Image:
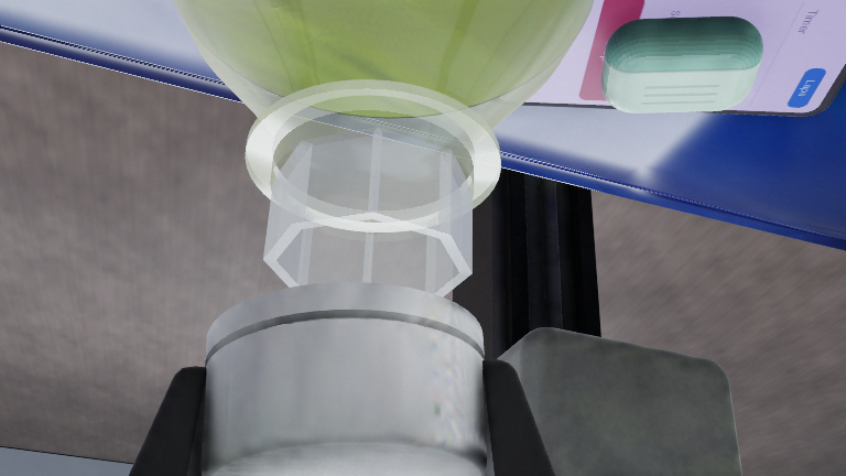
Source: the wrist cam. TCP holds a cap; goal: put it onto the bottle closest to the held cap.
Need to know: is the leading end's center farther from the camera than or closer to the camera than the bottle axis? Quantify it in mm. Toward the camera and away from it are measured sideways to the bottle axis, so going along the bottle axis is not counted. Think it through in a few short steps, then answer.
Leading end at [346, 344], bottle at [367, 266]
Gap along the axis ≈ 10.2 mm
Pushed straight on, it lands at [352, 265]
Its miss has a component of 0.1 px closer to the camera
Scale that way ≈ 4.0 px/mm
Offset = 0.1 / 4.0 = 0.0 mm
Answer: 0.0 mm

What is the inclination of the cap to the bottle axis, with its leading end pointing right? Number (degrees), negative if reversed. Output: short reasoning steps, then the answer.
Leading end at [346, 344]
10 mm back along its center line: [347, 429]
If it were straight, that would be at [340, 429]
The difference has a component of 6.9 px right
At about 9.29 px/mm, that's 6.9 / 9.29 = 0.7 mm
Its tail end leans asin(0.7 / 10) = 4° that way, so its leading end points left
Answer: -4

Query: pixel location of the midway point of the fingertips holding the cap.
[348, 381]

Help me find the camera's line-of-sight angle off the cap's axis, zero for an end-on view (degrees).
67°

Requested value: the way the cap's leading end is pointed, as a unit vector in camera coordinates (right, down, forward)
[-0.04, -0.87, 0.49]

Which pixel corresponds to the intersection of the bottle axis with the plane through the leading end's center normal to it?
[362, 345]
